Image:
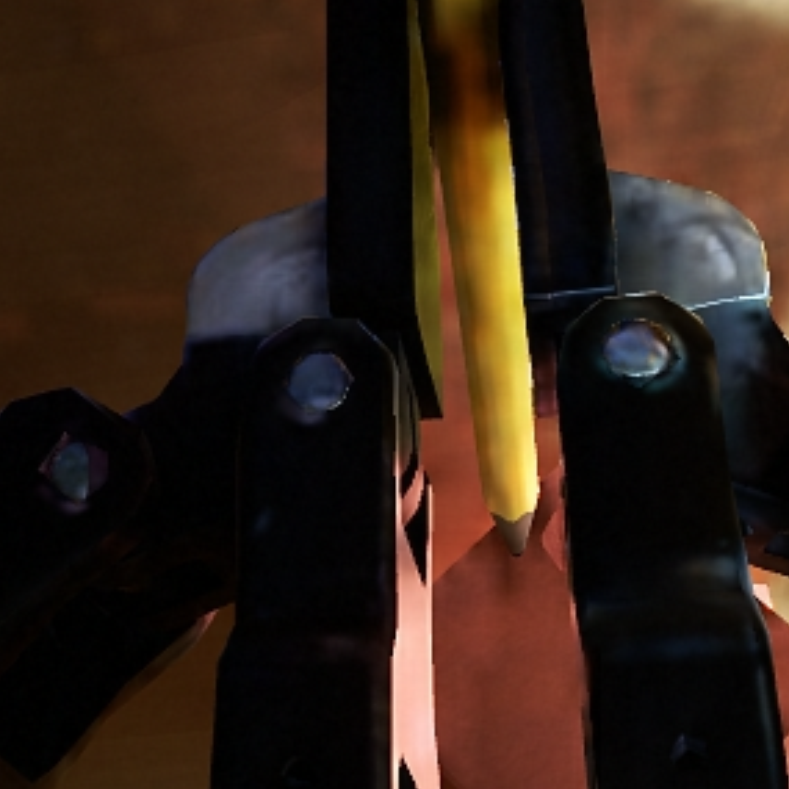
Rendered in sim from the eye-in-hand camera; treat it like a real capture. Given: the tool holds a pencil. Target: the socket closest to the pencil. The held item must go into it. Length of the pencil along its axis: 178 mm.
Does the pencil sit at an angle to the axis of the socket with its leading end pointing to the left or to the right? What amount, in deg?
left, 1°

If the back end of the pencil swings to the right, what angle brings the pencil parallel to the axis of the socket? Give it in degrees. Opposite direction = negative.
-1

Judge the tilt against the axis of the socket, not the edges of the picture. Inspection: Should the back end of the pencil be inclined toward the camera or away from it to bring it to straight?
The back end should be inclined 4° toward the camera.

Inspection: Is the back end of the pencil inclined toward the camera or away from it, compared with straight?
The back end is inclined 4° away from the camera.

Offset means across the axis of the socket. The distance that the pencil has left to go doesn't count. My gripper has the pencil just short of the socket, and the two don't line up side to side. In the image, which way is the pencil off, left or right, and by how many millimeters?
Left, 9.6 mm

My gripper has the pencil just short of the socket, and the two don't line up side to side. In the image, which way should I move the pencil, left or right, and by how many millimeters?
Right, 9.6 mm

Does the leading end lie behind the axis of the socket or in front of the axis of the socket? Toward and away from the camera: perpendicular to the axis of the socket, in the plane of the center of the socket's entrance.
in front

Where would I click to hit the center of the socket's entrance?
[583, 537]

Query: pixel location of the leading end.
[516, 552]

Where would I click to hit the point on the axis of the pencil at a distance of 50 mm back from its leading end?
[495, 351]

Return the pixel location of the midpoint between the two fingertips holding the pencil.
[460, 17]

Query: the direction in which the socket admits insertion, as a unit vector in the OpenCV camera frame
[0.11, 0.53, 0.84]

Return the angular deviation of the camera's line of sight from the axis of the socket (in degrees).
24°

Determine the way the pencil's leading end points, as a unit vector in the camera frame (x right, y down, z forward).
[0.10, 0.59, 0.80]

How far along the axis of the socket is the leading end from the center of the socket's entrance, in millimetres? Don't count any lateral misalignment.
1.2 mm

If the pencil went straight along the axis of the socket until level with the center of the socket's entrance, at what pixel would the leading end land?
[517, 555]
